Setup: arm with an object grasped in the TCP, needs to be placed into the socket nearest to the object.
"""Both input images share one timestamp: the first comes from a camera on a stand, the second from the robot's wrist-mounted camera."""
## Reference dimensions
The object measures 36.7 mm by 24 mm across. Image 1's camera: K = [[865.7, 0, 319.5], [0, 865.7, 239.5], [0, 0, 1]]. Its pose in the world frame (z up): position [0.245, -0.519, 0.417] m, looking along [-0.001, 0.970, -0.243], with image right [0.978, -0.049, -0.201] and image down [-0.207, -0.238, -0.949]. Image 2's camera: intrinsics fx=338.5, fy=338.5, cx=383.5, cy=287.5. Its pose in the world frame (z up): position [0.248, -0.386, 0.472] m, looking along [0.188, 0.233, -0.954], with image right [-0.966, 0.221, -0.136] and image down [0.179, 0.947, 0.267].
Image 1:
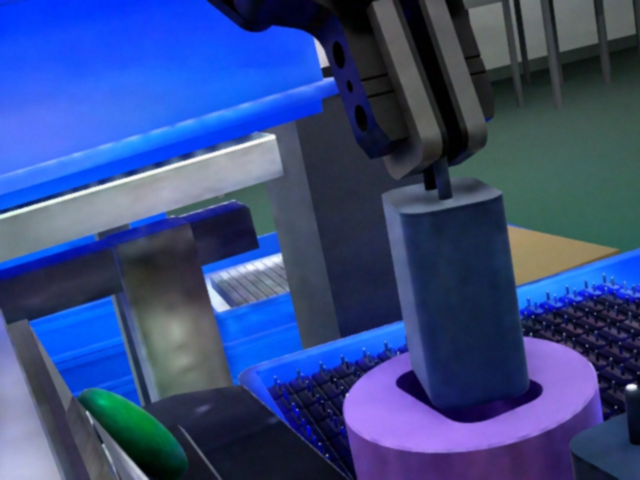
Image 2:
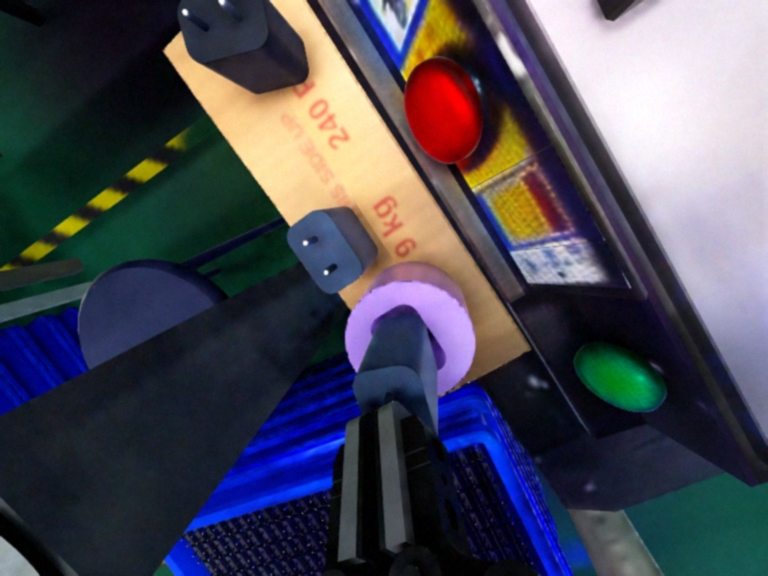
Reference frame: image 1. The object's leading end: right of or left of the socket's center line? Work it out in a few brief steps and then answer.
Leading end at x=467, y=377, socket at x=465, y=385
Gap along the axis ≈ 0.7 mm
Pushed straight in, it lands at x=468, y=380
Its miss has a component of 3.2 px right
Scale that way ≈ 4.04 px/mm
Offset = 3.2 / 4.04 = 0.8 mm
Answer: Right

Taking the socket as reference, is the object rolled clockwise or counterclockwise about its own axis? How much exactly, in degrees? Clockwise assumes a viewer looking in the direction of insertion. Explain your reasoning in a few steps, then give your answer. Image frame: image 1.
Across its leading end, its midline runs from x=421, y=387 to x=514, y=367
Matched to the socket, that would run from x=427, y=392 to x=507, y=363
So it's rolled about 19° clockwise
Answer: Clockwise, 19°

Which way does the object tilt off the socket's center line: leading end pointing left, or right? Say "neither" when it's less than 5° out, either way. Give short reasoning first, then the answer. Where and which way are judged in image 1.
Leading end at x=467, y=377
50 mm back along its center line: x=436, y=184
If it were straight, that would be at x=434, y=185
The difference has a component of 3.0 px right
At about 4.25 px/mm, that's 3.0 / 4.25 = 0.7 mm
Its tail end leans asin(0.7 / 50) = 1° that way, so its leading end points left
Answer: neither

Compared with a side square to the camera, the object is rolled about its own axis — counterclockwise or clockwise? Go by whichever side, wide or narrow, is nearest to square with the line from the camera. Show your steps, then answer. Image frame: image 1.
Across its leading end, its midline runs from x=421, y=387 to x=514, y=367
Square to the camera, that would run from x=420, y=384 to x=516, y=371
So it's rolled about 12° counterclockwise
Answer: Counterclockwise

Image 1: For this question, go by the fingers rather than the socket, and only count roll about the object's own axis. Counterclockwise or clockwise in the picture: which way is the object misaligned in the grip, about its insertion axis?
clockwise

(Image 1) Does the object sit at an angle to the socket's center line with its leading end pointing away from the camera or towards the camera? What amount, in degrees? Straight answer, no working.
Towards, 2°

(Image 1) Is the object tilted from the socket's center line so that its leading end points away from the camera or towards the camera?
Towards

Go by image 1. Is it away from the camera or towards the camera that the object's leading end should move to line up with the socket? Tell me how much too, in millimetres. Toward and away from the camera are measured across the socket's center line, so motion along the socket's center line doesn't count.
Towards, 2.6 mm

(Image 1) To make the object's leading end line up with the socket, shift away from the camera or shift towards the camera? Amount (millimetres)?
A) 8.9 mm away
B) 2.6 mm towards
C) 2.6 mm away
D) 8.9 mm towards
B

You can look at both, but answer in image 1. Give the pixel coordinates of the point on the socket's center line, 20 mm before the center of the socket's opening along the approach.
x=452, y=310

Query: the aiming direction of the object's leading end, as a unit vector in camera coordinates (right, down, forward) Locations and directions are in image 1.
[0.18, 0.96, 0.22]

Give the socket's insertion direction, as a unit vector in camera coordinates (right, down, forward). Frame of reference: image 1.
[0.20, 0.95, 0.24]

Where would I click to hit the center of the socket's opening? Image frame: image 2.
x=408, y=344

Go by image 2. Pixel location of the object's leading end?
x=406, y=349

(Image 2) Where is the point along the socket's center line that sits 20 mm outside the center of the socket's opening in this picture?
x=405, y=364

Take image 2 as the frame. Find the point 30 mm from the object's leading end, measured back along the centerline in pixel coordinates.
x=400, y=385

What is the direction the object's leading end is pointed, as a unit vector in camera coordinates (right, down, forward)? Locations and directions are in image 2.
[0.15, -0.30, 0.94]

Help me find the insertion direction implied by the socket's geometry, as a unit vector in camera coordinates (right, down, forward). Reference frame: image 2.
[0.14, -0.27, 0.95]

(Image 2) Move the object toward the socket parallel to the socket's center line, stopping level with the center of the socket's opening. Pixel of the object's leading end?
x=407, y=349

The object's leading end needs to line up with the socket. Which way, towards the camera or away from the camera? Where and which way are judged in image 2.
Towards

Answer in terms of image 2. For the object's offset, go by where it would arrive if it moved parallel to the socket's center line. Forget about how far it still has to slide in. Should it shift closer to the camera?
Yes
